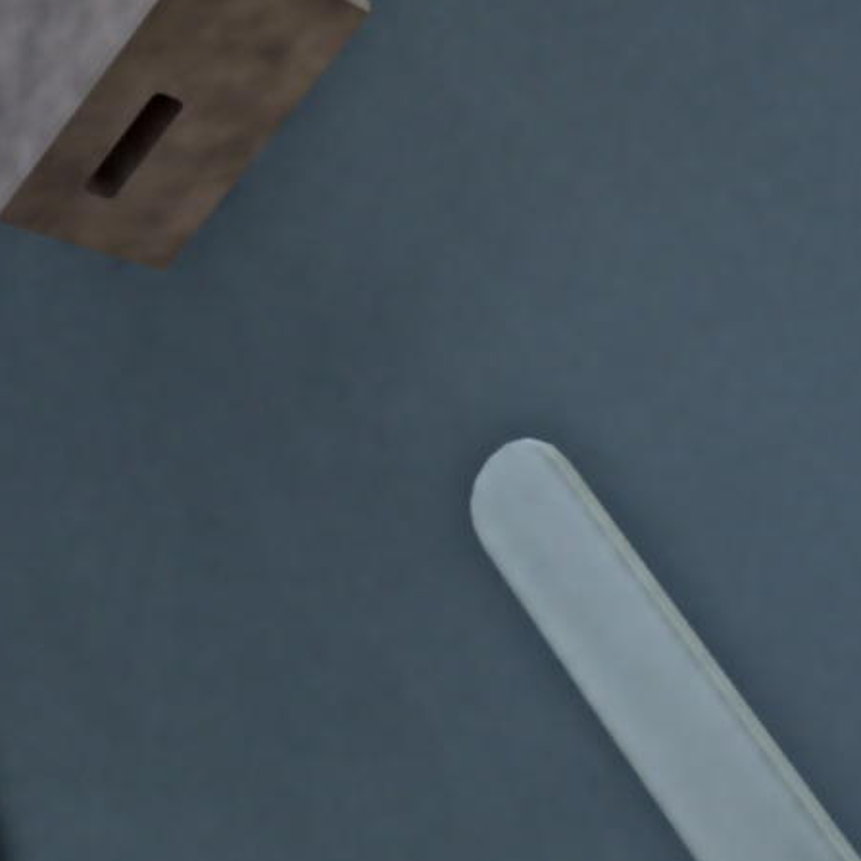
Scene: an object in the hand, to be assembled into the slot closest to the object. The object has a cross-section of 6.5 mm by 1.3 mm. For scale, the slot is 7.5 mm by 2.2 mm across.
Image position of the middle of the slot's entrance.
(133, 146)
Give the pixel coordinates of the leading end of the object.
(493, 459)
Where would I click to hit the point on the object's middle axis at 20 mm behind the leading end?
(717, 776)
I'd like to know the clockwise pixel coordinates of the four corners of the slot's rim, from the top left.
(156, 90), (186, 103), (111, 200), (81, 189)
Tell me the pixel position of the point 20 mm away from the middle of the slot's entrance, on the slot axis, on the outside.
(289, 392)
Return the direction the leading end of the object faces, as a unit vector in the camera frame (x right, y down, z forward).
[-0.53, -0.72, 0.45]
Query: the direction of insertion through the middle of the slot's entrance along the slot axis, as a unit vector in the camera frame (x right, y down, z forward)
[-0.52, -0.72, 0.47]
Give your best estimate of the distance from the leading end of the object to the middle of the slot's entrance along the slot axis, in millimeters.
28.2 mm
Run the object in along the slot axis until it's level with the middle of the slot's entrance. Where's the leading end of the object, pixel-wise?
(254, 115)
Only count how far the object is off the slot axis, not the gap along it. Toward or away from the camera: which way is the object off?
Away from the camera
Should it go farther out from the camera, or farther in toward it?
Farther in toward the camera, 3.1 mm.
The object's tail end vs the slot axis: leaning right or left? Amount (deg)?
Right, 0.3°
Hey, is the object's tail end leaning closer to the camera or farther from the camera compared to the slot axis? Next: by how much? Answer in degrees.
Farther, 1.0°
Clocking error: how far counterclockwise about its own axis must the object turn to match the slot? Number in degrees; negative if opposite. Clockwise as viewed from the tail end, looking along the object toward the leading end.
-7.7
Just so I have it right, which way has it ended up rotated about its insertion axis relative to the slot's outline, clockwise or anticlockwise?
Anticlockwise
